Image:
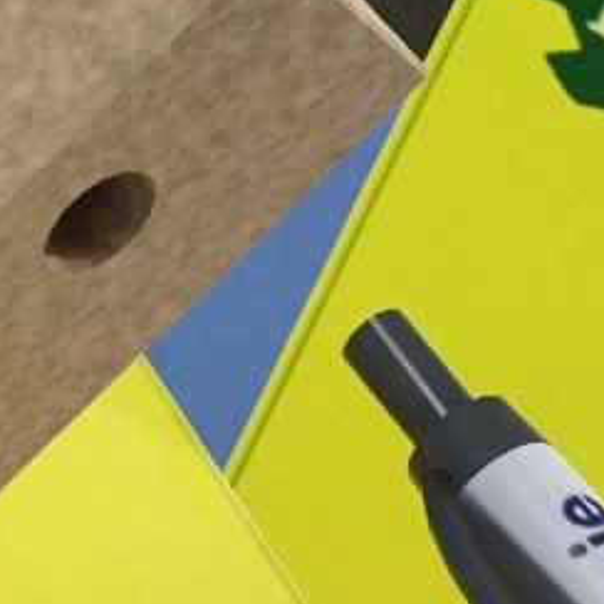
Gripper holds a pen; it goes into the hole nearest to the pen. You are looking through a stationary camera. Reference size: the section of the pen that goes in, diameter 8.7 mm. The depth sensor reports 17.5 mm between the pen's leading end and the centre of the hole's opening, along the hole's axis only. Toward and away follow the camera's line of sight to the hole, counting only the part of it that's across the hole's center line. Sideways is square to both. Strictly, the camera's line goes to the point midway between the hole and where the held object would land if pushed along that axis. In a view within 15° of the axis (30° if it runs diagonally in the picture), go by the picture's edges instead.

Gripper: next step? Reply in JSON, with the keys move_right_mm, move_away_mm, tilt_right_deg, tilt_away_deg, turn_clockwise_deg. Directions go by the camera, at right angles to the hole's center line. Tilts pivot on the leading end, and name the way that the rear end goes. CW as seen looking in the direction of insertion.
{"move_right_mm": -8.9, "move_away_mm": -6.0, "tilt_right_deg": 2, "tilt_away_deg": -2, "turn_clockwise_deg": 0}
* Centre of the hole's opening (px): [100, 223]
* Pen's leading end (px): [372, 335]
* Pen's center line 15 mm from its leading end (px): [500, 490]
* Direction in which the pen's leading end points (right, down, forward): [-0.55, -0.68, 0.49]
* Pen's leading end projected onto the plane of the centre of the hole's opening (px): [225, 170]
